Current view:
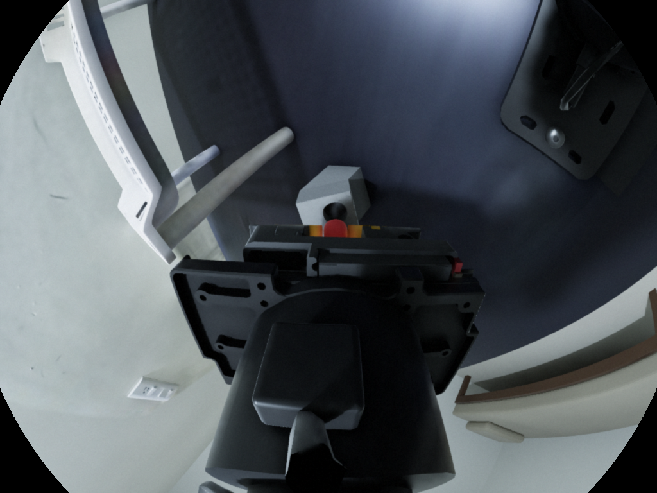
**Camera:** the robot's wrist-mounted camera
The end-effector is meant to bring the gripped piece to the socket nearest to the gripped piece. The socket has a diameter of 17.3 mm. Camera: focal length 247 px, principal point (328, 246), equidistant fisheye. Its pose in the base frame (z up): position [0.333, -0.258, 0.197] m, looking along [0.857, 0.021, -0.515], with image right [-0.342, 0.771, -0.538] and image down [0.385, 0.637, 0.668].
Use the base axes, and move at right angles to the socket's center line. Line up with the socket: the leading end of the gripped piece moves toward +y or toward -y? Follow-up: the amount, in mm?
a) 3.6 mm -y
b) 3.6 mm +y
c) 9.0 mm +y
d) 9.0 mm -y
a
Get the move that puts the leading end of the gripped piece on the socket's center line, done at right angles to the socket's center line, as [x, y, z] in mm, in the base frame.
[-5.1, -3.6, -1.5]
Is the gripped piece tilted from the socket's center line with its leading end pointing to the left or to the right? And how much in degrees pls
1 degree right
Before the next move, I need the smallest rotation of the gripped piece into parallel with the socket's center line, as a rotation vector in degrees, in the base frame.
[-1, 0, 0]
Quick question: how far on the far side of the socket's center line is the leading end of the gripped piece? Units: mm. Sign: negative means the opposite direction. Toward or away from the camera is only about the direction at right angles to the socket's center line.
6.4
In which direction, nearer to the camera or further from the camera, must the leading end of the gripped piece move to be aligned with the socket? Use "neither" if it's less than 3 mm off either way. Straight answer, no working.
Nearer
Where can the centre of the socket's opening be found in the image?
(335, 213)
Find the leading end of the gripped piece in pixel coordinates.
(335, 228)
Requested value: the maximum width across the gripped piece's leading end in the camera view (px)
23
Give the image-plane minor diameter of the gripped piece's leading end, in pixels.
20
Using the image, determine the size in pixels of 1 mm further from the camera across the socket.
1.2
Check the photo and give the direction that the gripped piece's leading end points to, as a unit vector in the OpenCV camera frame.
[0.03, -0.57, 0.82]
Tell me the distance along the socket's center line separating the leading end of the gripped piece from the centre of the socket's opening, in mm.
10.9
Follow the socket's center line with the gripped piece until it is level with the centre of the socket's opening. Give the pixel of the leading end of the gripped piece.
(335, 221)
